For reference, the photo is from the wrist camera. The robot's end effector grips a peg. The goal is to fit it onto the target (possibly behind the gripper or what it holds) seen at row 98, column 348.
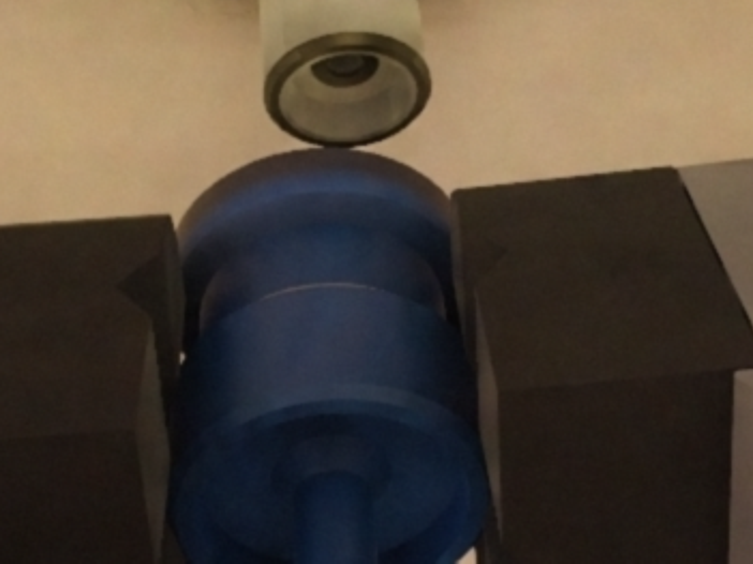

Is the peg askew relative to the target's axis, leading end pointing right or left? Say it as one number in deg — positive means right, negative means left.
+1
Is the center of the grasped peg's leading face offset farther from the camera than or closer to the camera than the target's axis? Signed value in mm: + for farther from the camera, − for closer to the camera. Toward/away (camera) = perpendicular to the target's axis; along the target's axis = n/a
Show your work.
Leading end at [319, 259], target at [348, 98]
Gap along the axis ≈ 6.7 mm
Pushed straight on, it lands at [311, 151]
Its miss has a component of 49.0 px farther from the camera
Scale that way ≈ 12.79 px/mm
Offset = 49.0 / 12.79 = 3.8 mm
Answer: +3.8
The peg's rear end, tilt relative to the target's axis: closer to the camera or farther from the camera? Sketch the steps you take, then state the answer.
If it were straight, the peg would be seen about 55° from end-on
It's seen about 42° from end-on
Its rear end leans 55 - 42 = 13° closer to the camera, so its leading end points farther from the camera
Answer: Closer
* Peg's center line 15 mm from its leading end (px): [333, 513]
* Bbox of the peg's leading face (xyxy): [167, 140, 468, 367]
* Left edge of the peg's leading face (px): [168, 274]
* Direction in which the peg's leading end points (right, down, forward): [-0.10, -0.51, 0.85]
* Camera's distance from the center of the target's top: 7.9 cm
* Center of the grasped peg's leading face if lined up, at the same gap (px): [360, 206]
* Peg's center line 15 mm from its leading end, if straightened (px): [344, 558]
